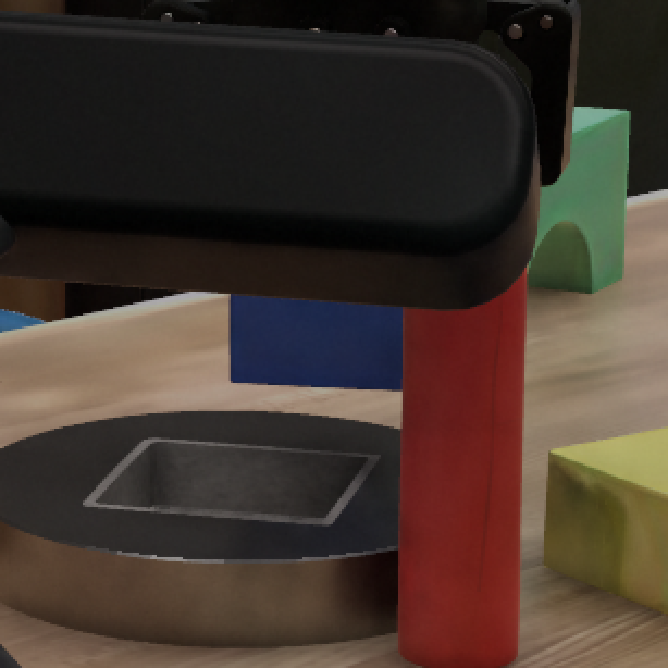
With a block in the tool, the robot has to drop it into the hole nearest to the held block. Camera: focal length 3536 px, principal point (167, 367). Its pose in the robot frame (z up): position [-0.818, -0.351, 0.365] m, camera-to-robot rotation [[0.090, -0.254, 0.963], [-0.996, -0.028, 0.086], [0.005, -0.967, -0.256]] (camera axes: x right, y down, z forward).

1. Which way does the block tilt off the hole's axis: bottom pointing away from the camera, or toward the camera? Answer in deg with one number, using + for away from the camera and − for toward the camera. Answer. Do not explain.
-3

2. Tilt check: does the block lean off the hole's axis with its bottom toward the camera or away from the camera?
toward

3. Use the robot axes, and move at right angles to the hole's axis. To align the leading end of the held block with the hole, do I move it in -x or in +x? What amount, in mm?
Can't tell exactly from this view: somewhere between 24.0 mm -x and 13.0 mm -x. A closer look or another angle would help.

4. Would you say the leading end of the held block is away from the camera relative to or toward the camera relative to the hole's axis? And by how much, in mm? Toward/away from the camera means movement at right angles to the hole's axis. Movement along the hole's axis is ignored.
Unclear from this view: somewhere between 12.0 mm away and 23.0 mm away. I'd look again from closer, or from another side.

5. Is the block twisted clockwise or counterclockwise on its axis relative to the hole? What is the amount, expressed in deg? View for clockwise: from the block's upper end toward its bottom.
counterclockwise, 1°

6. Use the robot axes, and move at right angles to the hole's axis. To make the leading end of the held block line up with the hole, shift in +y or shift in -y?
+y

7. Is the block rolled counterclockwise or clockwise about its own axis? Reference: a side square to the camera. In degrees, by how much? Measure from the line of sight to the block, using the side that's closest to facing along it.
clockwise, 10°

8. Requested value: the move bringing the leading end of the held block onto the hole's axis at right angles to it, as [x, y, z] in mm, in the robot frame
[-21.1, 40.7, 0.0]

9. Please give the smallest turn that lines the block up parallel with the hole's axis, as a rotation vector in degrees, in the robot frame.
[1, -3, 0]

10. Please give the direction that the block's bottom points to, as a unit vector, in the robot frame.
[-0.05, -0.01, -1.00]

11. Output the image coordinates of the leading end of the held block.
(360, 364)

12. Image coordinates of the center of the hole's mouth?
(234, 479)

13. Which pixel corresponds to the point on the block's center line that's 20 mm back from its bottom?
(361, 306)

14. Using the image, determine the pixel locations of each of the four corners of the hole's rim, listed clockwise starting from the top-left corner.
(151, 440), (369, 457), (322, 522), (91, 503)

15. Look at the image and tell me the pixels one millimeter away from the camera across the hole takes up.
0.9

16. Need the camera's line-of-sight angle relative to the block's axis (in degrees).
78°

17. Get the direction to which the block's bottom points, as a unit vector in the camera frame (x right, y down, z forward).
[0.00, 0.98, 0.21]

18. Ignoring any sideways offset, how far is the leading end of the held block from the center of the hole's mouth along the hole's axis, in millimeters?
35.2 mm

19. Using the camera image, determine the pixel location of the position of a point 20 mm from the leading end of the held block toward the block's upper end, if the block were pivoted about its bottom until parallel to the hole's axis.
(362, 306)

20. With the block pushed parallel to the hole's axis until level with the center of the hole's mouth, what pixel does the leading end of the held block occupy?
(358, 465)
